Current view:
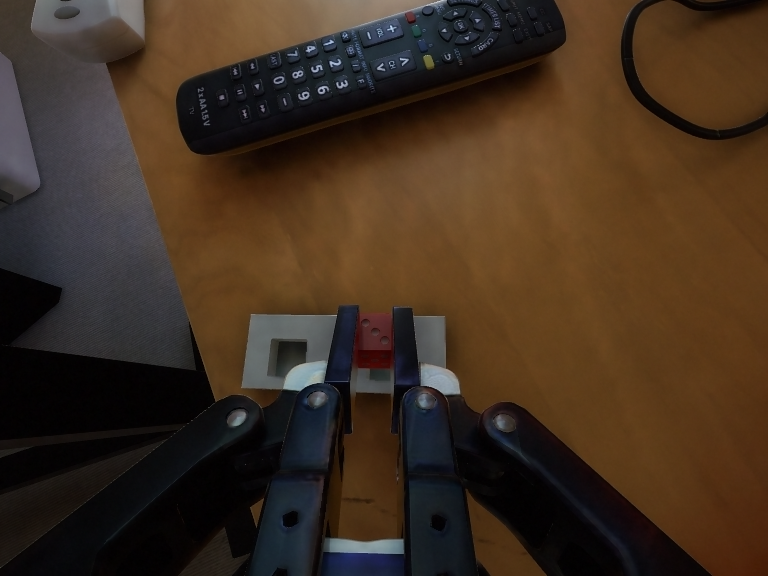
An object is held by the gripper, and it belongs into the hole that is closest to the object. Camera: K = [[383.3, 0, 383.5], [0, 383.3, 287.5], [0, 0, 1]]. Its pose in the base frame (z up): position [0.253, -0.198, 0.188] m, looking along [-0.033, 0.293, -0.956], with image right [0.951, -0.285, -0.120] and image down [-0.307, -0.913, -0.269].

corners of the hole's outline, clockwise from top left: x=367, y=340, x=406, y=340, x=405, y=381, x=365, y=380
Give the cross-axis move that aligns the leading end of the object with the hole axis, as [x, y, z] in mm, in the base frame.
[1.2, -2.5, 0.0]
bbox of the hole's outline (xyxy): [365, 340, 406, 381]
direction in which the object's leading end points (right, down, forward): [-0.01, 0.57, 0.82]
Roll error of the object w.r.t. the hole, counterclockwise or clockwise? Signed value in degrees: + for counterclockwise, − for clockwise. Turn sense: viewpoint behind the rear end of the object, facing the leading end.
3
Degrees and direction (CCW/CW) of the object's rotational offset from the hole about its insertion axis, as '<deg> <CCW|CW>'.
3 CCW
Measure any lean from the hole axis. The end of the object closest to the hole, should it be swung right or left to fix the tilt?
It should be swung right.
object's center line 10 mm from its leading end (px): x=375, y=338
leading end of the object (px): x=375, y=350
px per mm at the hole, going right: 2.3
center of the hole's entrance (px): x=386, y=360
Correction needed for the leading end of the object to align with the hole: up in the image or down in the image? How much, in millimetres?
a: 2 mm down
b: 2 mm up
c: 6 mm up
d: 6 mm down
a
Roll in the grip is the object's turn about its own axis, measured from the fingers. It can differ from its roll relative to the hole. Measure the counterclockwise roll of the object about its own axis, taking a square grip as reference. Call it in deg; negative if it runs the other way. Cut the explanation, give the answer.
1
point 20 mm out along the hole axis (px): x=380, y=355
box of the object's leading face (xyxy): [354, 332, 395, 369]
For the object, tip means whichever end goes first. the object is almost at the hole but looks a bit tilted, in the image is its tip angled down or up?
its tip is angled down.
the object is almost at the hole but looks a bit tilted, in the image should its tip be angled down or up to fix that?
its tip should be angled up.
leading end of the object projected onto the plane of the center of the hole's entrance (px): x=382, y=355
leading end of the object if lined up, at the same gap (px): x=380, y=355
